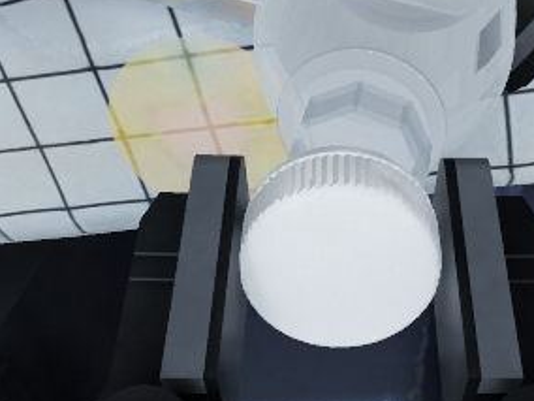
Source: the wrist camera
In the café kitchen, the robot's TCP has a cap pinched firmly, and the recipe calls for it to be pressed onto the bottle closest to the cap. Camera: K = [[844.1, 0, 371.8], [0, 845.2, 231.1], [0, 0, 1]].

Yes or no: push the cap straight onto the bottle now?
No. Tilt the cap's rear end 8 degrees left and 6 degrees away from the camera, pivoting on its leading end. Then slide it straight on.
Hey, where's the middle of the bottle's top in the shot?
[356, 167]
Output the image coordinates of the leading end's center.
[340, 227]
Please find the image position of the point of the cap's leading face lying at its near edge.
[359, 145]
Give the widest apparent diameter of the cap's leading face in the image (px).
189 px
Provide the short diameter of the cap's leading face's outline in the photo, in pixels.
157 px
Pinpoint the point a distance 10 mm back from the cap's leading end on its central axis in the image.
[340, 266]
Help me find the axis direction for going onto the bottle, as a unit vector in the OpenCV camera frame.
[0.12, -0.61, 0.78]
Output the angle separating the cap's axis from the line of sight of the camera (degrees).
34 degrees
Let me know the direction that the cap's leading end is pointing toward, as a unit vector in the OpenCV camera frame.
[-0.03, -0.56, 0.83]
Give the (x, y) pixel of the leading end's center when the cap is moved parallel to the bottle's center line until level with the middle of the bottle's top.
[354, 170]
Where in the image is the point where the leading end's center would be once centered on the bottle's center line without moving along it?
[342, 224]
